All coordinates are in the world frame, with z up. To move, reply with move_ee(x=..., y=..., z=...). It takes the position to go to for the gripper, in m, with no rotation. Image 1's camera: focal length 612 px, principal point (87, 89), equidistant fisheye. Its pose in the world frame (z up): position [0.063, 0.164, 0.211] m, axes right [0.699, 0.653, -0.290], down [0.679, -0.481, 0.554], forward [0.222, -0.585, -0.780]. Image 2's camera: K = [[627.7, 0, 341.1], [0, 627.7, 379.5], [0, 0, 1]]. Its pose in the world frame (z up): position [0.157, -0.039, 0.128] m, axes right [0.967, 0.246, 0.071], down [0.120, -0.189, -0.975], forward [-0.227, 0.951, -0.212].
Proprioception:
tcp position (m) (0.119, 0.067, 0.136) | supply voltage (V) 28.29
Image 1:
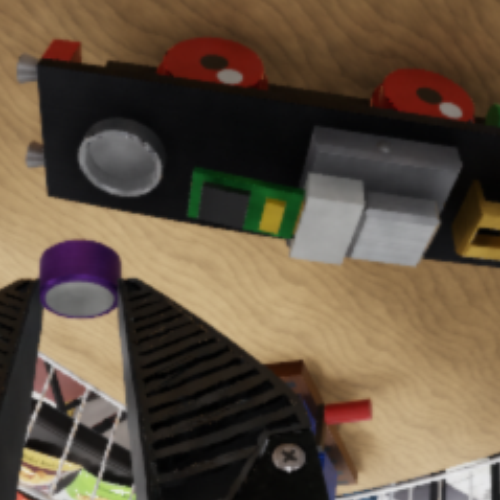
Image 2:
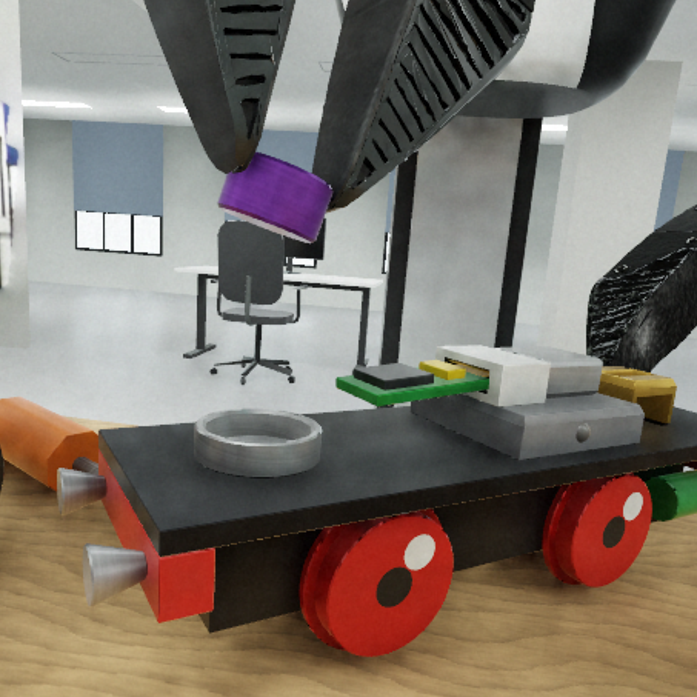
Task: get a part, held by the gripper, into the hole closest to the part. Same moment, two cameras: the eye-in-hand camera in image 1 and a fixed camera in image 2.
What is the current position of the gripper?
(0.119, 0.067, 0.136)

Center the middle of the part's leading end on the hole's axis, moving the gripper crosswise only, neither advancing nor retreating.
move_ee(x=0.120, y=0.065, z=0.136)
